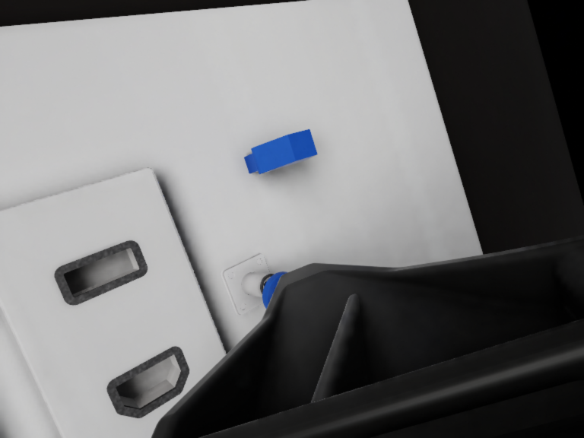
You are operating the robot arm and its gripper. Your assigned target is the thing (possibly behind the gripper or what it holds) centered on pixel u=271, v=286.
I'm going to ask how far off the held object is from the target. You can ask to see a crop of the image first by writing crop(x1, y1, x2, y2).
crop(220, 240, 320, 340)
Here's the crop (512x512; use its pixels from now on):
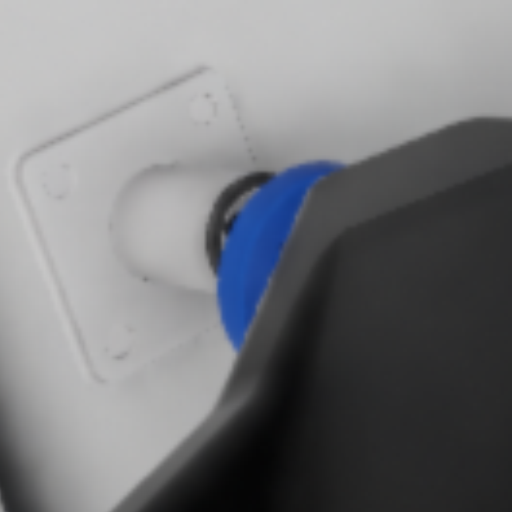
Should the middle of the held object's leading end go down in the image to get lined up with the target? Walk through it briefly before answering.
Leading end at (311, 272), target at (265, 236)
Gap along the axis ≈ 4.2 mm
Pushed straight on, it lands at (279, 267)
Its miss has a component of 28.0 px down in the image
Scale that way ≈ 15.38 px/mm
Offset = 28.0 / 15.38 = 1.8 mm
Answer: no
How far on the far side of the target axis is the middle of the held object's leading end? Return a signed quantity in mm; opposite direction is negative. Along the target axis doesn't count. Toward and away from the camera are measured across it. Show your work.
Leading end at (311, 272), target at (265, 236)
Gap along the axis ≈ 4.2 mm
Pushed straight on, it lands at (279, 267)
Its miss has a component of 18.2 px away from the camera
Scale that way ≈ 13.03 px/mm
Offset = 18.2 / 13.03 = 1.4 mm
Answer: 1.4
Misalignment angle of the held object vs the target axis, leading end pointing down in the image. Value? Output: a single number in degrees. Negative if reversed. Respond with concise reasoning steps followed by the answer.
Leading end at (311, 272)
10 mm back along its center line: (398, 304)
If it were straight, that would be at (395, 285)
The difference has a component of 18.3 px down in the image
At about 16.85 px/mm, that's 18.3 / 16.85 = 1.1 mm
Its back end leans asin(1.1 / 10) = 6° that way, so its leading end points up in the image
Answer: -6
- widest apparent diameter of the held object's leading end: 230 px
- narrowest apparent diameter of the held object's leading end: 185 px
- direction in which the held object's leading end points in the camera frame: [-0.55, -0.04, 0.83]
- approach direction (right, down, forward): [-0.53, 0.08, 0.84]
